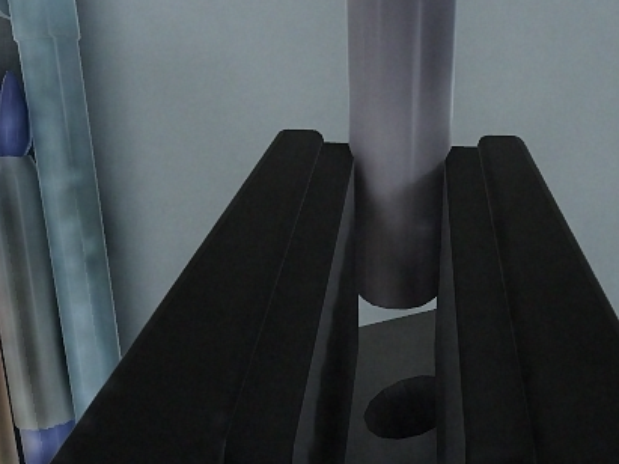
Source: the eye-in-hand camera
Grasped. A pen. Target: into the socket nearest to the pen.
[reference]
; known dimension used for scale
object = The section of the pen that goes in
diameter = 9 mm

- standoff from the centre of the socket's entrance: 13.2 mm
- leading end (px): (397, 292)
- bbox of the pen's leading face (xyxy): [352, 272, 443, 313]
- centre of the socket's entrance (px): (410, 405)
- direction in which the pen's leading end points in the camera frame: [-0.02, 0.91, 0.42]
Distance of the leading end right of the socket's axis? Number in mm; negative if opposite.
2.4
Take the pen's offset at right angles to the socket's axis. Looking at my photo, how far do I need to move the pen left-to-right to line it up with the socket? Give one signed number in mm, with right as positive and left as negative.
-2.4 mm
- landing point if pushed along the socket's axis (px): (433, 400)
